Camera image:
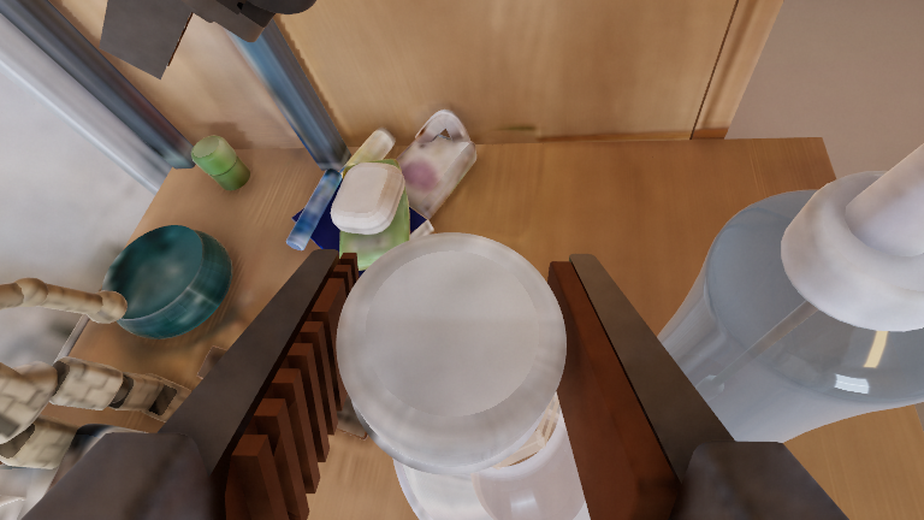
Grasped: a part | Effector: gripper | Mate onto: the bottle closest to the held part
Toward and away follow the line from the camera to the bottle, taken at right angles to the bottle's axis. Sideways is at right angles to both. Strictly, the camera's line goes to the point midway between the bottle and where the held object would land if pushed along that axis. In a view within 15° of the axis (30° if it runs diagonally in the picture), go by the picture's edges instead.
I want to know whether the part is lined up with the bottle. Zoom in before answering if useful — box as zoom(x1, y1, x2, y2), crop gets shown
zoom(240, 130, 630, 520)
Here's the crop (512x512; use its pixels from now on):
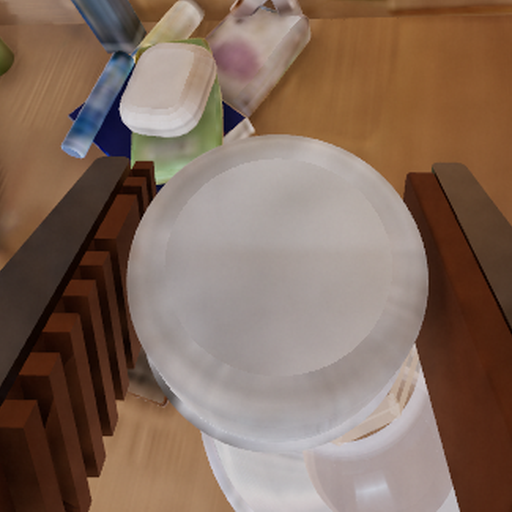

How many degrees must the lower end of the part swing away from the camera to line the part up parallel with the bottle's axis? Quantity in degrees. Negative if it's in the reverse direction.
-7

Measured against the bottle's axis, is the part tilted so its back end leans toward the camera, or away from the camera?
Toward

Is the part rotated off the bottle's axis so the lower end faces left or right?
Left

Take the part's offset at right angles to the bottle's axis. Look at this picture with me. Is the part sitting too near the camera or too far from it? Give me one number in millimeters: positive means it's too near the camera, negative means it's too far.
-2 mm

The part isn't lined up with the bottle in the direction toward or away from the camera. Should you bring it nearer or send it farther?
Nearer
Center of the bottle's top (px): [325, 333]
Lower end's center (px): [277, 308]
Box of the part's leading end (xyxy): [145, 191, 406, 453]
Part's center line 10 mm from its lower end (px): [278, 281]
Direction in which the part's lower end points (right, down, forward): [-0.03, 0.48, 0.88]
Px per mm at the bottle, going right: 7.6
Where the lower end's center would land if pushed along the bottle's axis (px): [293, 332]
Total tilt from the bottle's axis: 12°
